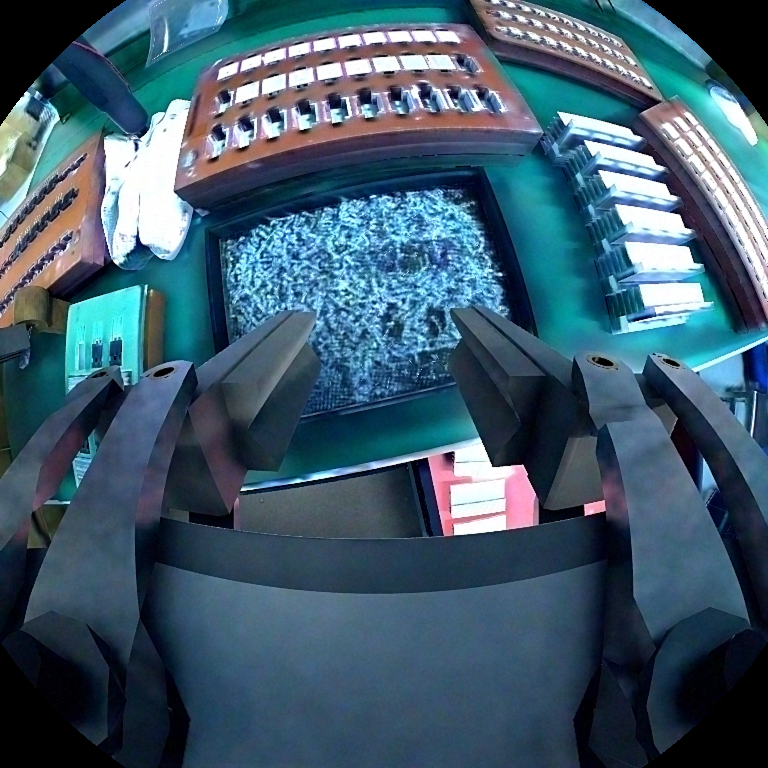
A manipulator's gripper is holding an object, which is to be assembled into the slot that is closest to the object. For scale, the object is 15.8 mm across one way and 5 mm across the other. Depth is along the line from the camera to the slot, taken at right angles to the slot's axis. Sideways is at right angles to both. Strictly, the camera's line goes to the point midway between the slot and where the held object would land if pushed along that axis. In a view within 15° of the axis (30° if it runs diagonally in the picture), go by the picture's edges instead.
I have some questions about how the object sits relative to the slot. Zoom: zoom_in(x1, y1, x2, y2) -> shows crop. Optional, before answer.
zoom_in(0, 290, 100, 390)
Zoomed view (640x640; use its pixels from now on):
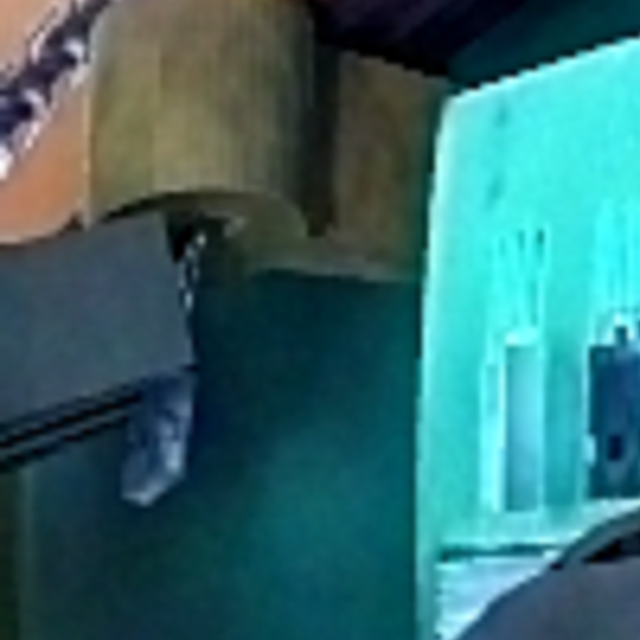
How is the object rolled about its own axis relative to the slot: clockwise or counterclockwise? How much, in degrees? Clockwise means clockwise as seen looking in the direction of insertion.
Hard to tell from this view: somewhere between 12° clockwise and 22° counterclockwise. I'd look again from closer, or from another side.
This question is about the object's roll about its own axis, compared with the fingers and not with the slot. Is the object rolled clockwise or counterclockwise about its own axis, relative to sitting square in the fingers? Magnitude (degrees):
Unclear from this view: probably between 19° clockwise and 15° counterclockwise. I'd look again from closer, or from another side.
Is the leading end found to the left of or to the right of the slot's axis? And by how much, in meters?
0.001 m left
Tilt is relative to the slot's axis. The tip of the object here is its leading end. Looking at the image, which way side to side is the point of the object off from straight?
Right
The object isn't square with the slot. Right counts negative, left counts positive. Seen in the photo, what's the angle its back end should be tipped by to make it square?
-12°
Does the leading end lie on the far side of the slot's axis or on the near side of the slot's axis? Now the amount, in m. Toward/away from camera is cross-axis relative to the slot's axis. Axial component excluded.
Hard to tell from this view: somewhere between 0.006 m to the near side and 0.006 m to the far side. I'd look again from closer, or from another side.
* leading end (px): (187, 248)
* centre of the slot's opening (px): (195, 240)
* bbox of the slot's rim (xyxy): [148, 213, 244, 266]
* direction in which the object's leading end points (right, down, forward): [-0.21, -0.96, 0.20]
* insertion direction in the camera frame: [-0.25, -0.97, -0.01]
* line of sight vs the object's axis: 66°
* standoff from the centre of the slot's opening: 0.003 m
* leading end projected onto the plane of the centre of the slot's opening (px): (187, 231)
